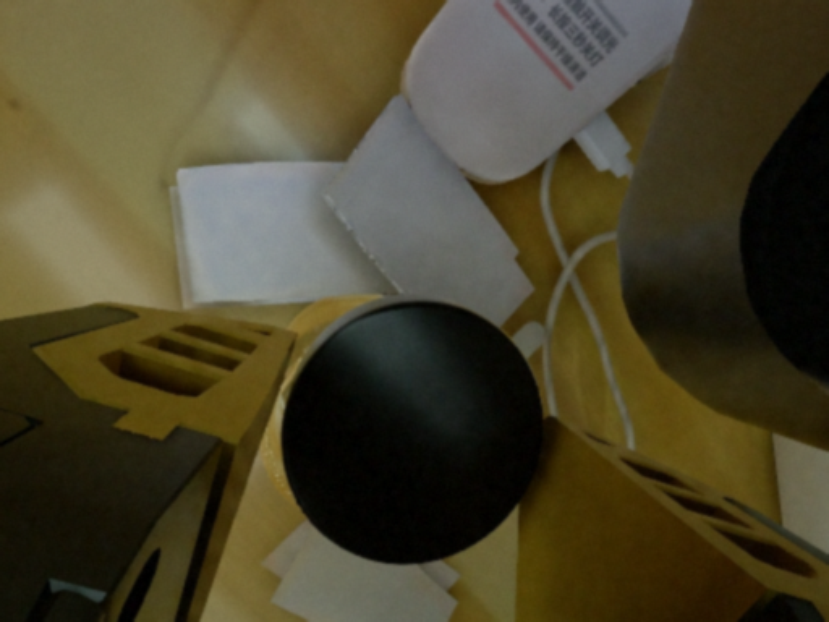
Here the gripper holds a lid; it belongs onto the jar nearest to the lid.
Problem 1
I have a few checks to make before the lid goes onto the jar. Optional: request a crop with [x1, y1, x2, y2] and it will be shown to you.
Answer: [170, 122, 670, 622]
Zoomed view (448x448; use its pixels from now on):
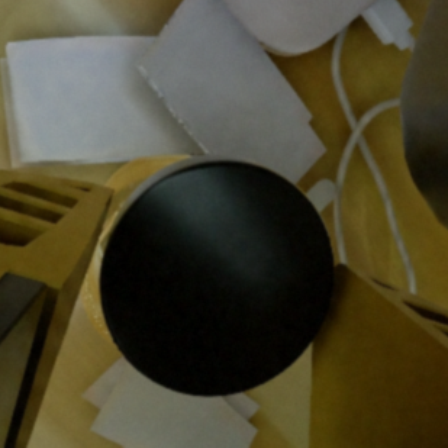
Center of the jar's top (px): x=173, y=282
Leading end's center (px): x=212, y=262
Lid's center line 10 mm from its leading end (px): x=219, y=276
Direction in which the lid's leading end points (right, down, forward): [-0.15, -0.12, 0.98]
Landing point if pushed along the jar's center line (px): x=208, y=250

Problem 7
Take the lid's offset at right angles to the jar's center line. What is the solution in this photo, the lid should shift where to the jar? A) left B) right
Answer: A

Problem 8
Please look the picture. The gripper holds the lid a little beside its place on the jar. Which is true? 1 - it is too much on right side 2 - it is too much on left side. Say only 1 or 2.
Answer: 1

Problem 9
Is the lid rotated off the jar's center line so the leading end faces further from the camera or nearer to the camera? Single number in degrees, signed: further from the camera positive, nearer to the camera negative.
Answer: 3

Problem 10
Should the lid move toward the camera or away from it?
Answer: away

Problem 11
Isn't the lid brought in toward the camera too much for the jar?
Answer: Yes
